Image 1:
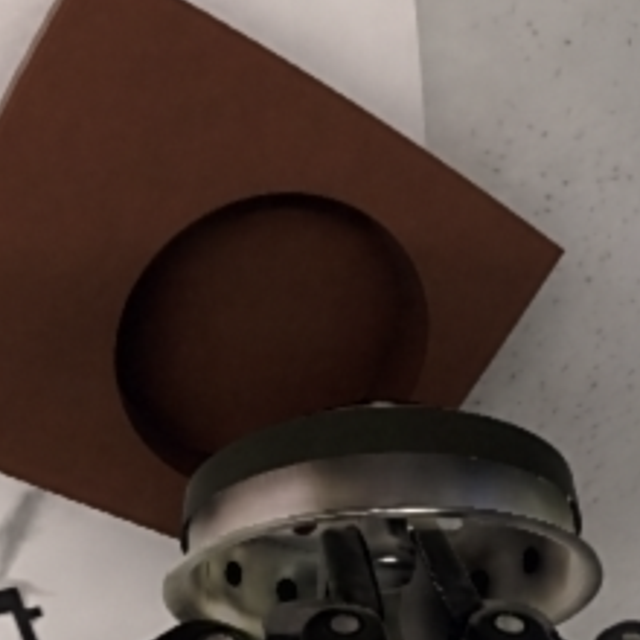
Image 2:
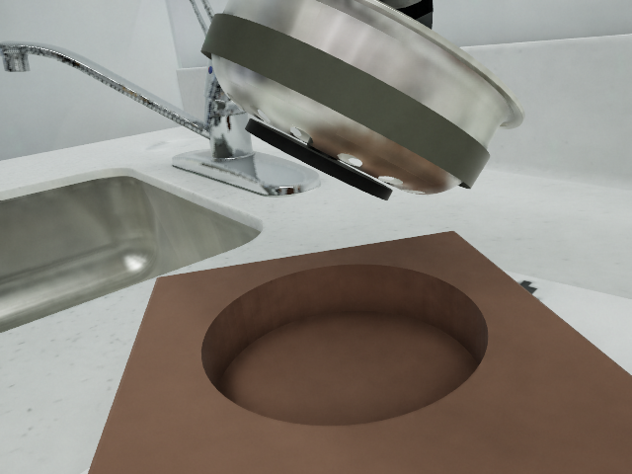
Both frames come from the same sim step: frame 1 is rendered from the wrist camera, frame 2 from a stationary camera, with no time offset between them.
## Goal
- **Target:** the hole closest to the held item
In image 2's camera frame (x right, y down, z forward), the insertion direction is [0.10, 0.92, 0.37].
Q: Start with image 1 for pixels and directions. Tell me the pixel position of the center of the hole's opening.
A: (278, 352)
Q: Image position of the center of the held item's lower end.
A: (377, 456)
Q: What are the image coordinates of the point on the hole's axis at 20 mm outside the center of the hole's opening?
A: (303, 389)
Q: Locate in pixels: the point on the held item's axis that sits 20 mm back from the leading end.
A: (381, 548)
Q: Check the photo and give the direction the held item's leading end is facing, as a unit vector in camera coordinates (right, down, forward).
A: [0.04, -0.87, 0.49]
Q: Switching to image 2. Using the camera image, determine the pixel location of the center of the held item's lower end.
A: (317, 164)
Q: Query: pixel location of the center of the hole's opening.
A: (341, 324)
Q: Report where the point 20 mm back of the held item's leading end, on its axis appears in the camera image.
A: (351, 94)
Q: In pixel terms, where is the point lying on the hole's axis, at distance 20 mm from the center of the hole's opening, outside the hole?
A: (334, 259)
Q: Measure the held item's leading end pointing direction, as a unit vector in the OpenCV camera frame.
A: [-0.44, 0.88, 0.18]
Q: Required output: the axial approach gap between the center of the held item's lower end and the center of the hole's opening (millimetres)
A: 43.8
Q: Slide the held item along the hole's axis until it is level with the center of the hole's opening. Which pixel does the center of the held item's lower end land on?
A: (332, 307)
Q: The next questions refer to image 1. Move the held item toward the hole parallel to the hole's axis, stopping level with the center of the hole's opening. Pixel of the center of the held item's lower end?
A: (312, 366)
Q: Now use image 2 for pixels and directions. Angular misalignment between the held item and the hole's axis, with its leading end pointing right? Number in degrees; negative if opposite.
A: -32.4
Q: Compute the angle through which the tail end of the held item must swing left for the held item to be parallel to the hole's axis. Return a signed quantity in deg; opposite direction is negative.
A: +32.4
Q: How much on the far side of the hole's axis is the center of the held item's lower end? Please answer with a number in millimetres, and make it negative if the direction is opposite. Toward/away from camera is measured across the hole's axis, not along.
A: +9.4
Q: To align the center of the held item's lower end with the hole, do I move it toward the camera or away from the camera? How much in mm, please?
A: 9.4 mm toward
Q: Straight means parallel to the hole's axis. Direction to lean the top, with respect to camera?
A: Toward the camera.
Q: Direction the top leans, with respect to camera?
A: Away from the camera.
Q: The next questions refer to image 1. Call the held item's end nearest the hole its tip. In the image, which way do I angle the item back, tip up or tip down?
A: Tip down
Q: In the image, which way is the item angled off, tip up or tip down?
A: Tip up
